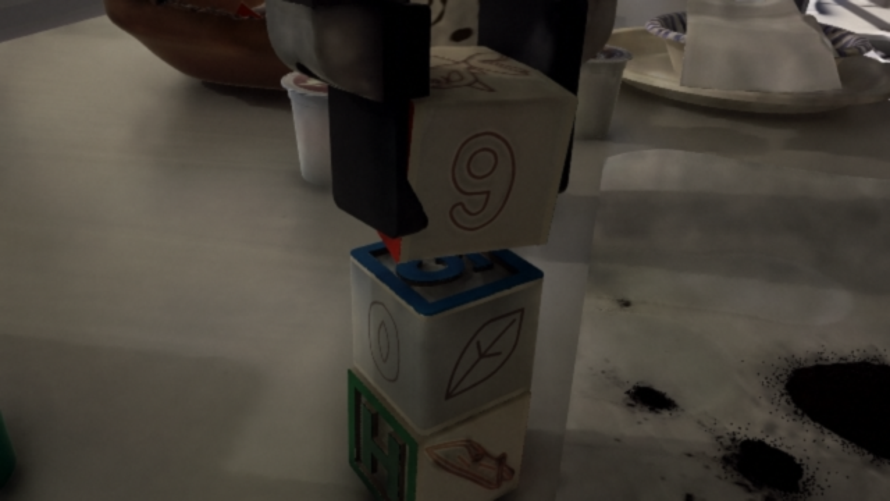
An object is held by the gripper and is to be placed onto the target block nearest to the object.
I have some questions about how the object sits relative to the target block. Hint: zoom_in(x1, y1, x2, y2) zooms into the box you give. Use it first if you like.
zoom_in(270, 10, 620, 360)
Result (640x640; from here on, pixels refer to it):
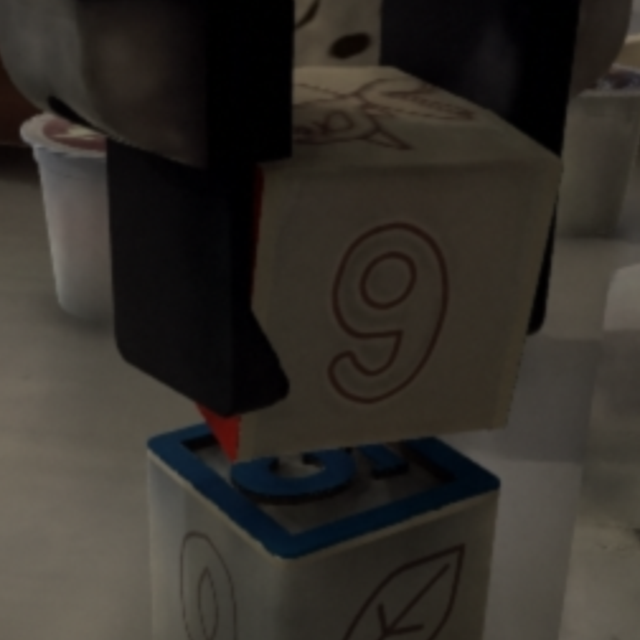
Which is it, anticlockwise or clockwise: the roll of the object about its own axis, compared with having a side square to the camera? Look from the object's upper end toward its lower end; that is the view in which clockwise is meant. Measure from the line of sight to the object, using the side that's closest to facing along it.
Anticlockwise
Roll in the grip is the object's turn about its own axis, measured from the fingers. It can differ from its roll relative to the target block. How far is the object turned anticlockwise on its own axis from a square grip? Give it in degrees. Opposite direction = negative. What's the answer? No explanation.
-15.0
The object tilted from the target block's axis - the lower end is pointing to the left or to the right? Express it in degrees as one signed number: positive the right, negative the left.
-4.2
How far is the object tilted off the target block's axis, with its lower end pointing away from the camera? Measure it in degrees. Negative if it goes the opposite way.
+3.2
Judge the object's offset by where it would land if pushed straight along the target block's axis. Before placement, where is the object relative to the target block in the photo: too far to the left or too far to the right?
It's too far to the left.
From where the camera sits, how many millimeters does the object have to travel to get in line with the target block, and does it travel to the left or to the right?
0.7 mm, to the right
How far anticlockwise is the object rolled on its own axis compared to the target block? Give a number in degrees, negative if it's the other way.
-11.5
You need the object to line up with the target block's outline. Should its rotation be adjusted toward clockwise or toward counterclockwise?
It should be adjusted toward counterclockwise.
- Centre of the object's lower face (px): (318, 377)
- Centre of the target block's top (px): (321, 458)
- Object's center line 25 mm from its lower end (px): (347, 156)
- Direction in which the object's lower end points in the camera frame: [-0.11, 0.85, 0.52]
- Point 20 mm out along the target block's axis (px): (329, 292)
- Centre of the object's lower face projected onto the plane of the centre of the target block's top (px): (314, 460)
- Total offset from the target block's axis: 0.8 mm
